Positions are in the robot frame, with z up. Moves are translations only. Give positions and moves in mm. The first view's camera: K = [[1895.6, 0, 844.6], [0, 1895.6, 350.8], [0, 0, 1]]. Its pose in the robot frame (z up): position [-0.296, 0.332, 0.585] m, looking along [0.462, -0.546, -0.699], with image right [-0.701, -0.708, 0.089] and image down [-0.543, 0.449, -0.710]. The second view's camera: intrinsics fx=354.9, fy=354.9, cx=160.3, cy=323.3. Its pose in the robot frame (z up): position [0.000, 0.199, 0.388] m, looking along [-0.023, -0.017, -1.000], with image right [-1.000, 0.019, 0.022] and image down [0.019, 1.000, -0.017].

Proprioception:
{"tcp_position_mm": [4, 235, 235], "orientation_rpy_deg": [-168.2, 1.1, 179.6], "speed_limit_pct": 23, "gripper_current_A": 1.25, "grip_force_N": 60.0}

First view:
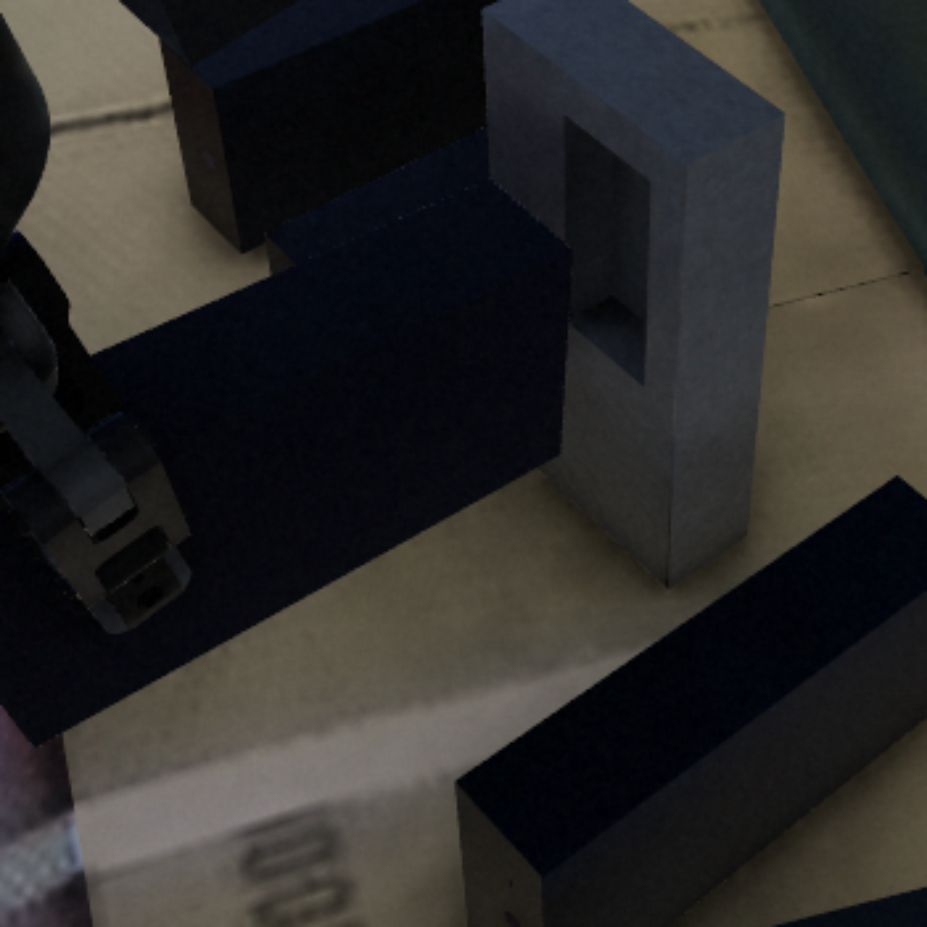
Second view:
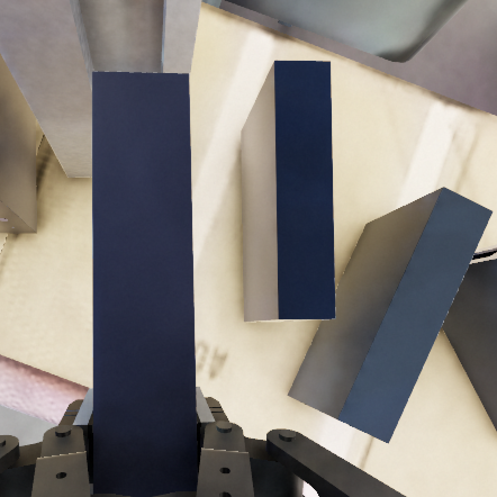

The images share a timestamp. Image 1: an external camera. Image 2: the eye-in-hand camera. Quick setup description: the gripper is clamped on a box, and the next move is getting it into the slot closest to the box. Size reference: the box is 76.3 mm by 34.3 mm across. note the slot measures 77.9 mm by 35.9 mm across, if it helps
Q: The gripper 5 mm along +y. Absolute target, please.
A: [4, 240, 235]
